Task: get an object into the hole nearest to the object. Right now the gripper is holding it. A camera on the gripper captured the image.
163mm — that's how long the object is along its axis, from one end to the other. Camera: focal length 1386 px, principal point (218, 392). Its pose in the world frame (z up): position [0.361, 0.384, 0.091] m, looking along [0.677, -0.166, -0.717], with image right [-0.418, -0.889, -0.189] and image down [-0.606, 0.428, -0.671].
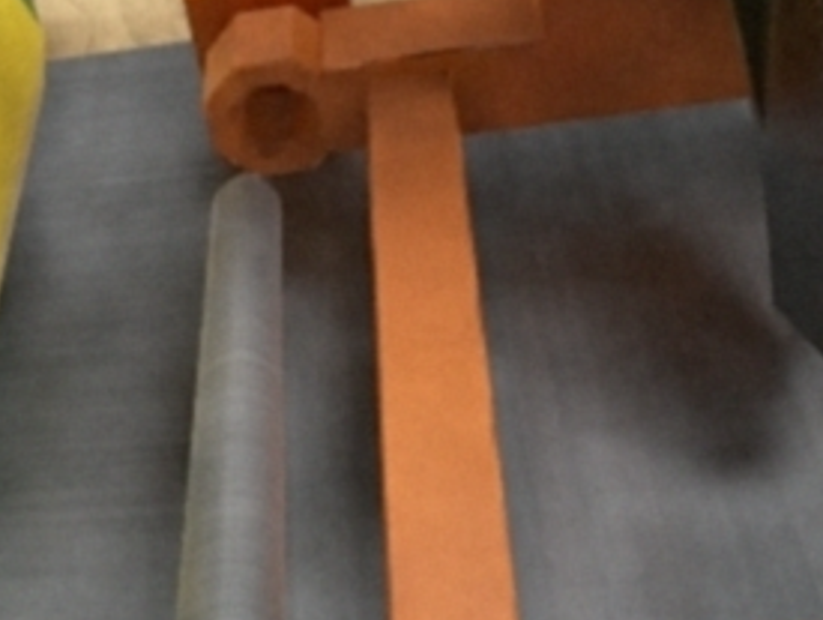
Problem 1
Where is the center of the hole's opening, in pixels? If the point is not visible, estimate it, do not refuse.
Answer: (274, 120)
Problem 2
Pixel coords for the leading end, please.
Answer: (247, 184)
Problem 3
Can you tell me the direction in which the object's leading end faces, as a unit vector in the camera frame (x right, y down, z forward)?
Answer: [0.03, -0.54, 0.84]
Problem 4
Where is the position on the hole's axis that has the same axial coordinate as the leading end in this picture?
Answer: (272, 182)
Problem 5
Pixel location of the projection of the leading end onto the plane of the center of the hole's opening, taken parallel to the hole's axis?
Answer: (250, 122)
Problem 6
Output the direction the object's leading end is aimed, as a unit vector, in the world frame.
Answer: [0.88, -0.40, -0.24]
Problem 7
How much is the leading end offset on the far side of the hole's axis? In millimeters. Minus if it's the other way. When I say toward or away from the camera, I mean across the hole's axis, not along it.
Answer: 0.3
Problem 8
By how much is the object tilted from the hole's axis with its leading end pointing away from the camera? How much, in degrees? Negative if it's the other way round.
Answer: 14
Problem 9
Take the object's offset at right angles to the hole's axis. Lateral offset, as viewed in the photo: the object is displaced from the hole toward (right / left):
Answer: Left
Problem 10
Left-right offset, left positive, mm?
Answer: 2.2 mm
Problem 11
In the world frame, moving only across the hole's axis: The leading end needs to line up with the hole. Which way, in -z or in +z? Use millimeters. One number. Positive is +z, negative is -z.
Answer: -0.1
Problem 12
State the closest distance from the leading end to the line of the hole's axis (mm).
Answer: 2.3 mm
